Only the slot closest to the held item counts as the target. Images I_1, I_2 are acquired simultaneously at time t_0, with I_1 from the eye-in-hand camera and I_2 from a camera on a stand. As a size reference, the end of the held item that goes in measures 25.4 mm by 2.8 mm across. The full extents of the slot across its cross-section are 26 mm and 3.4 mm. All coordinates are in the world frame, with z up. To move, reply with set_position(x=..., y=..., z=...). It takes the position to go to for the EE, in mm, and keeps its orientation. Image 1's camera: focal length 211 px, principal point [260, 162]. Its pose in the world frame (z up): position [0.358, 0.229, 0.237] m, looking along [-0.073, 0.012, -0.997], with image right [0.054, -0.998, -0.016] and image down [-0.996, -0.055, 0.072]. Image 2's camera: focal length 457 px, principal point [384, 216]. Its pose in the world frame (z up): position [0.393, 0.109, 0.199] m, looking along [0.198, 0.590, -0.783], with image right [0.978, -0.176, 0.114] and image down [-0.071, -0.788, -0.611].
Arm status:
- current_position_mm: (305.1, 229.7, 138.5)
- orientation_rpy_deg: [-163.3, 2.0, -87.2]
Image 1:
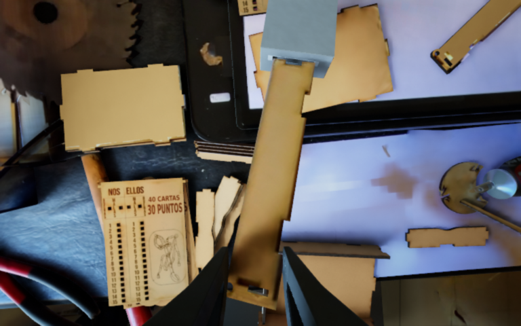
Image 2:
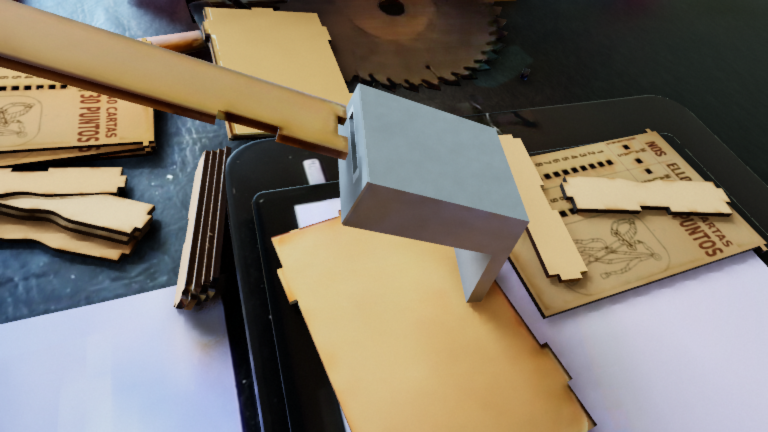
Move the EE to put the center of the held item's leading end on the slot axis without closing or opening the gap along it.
set_position(x=304.0, y=230.1, z=135.2)
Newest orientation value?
[-163.3, 2.0, -87.2]
